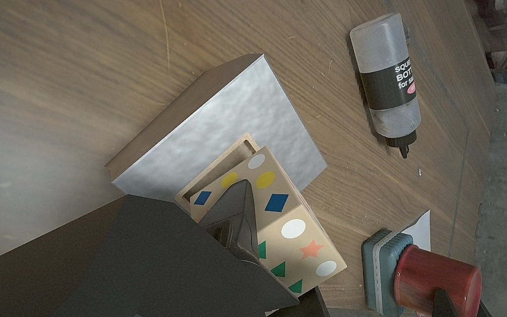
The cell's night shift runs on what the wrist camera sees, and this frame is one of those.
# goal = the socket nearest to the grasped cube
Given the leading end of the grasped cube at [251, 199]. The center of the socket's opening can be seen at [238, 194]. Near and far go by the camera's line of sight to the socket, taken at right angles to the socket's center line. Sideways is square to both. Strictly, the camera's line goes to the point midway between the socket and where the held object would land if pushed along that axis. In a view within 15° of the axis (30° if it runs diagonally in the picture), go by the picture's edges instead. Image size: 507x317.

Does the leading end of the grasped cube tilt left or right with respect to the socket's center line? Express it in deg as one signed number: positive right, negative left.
15
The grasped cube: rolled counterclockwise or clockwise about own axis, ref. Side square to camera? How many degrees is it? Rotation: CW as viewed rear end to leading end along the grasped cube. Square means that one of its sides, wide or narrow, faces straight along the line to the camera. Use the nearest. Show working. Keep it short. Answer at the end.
Across its leading end, its midline runs from [216, 222] to [287, 175]
Square to the camera, that would run from [210, 214] to [291, 183]
So it's rolled about 16° counterclockwise
Answer: 16° counterclockwise
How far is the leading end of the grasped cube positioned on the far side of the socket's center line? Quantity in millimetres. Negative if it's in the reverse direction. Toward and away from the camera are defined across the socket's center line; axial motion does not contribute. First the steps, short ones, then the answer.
Leading end at [251, 199], socket at [238, 194]
Gap along the axis ≈ 20.9 mm
Pushed straight in, it lands at [239, 186]
Its miss has a component of 5.0 px to the near side
Scale that way ≈ 1.16 px/mm
Offset = 5.0 / 1.16 = 4.3 mm
Answer: -4.3
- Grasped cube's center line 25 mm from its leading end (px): [261, 225]
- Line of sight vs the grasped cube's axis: 40°
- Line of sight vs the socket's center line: 35°
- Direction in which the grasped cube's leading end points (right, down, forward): [-0.23, -0.48, 0.84]
